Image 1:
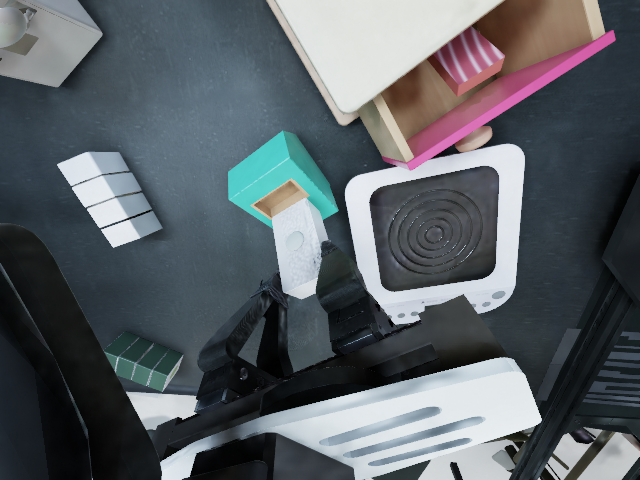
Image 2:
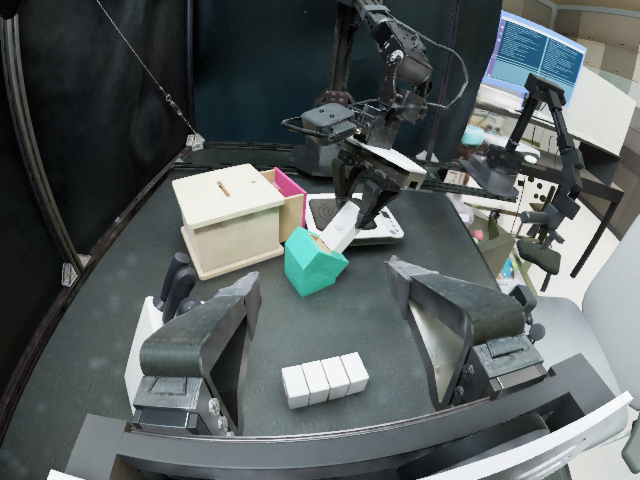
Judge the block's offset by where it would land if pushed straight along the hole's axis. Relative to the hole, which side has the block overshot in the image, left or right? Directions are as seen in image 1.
Right

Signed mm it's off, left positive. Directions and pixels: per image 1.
-10.2 mm

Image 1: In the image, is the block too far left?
No

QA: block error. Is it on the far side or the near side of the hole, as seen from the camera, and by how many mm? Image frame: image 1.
Far side, 17.2 mm
